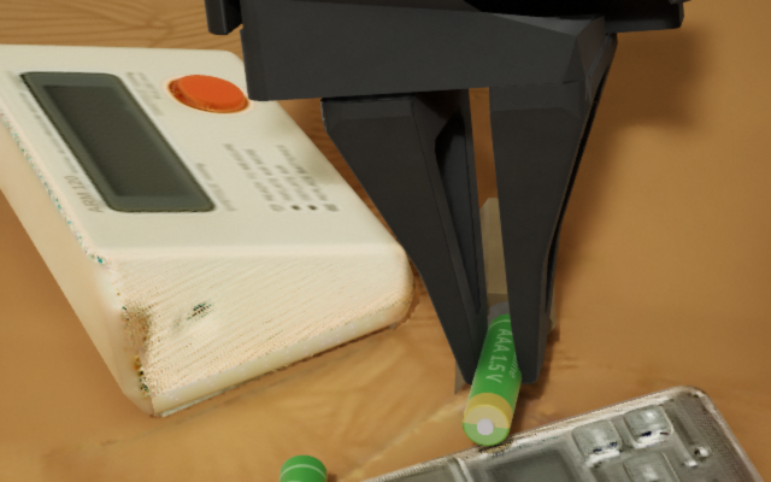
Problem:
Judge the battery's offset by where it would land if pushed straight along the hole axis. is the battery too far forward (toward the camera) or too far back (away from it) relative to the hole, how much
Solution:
too far forward, 3.6 mm

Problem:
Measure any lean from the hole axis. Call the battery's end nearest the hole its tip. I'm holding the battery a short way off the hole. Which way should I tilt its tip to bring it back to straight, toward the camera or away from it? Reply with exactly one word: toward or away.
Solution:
toward

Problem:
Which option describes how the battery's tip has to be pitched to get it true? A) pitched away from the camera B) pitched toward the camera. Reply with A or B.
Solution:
B

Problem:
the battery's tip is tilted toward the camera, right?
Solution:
no

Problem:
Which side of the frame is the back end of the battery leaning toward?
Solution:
Left
